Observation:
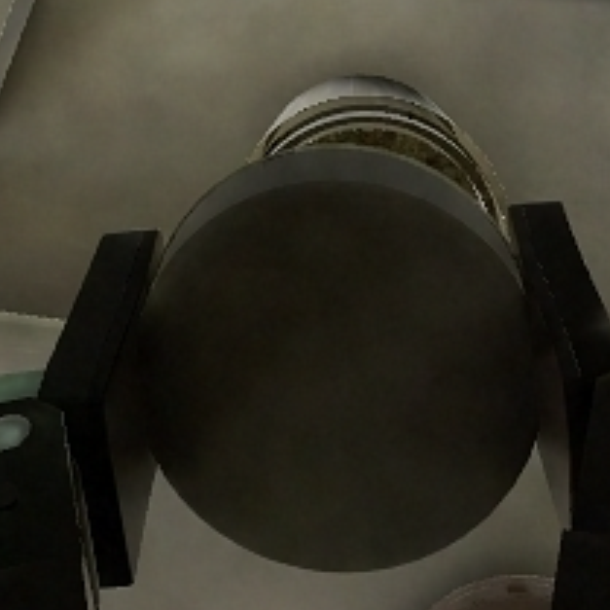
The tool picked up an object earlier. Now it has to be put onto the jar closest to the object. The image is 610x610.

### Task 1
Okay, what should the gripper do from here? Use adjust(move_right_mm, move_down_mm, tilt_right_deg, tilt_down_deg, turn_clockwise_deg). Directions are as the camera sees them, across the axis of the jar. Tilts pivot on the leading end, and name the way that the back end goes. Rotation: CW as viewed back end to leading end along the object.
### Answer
adjust(4.1, -3.3, 0, -11, 0)
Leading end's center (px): (338, 327)
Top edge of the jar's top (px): (368, 115)
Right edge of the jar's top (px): (511, 259)
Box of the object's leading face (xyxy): [149, 141, 531, 507]
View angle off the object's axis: 25.1°
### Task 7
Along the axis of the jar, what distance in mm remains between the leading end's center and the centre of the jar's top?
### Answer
Hard to tell when looking along the axis: roughly 9 to 27 mm. A side view would help.
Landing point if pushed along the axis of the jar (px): (339, 281)
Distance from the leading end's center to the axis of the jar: 5.3 mm
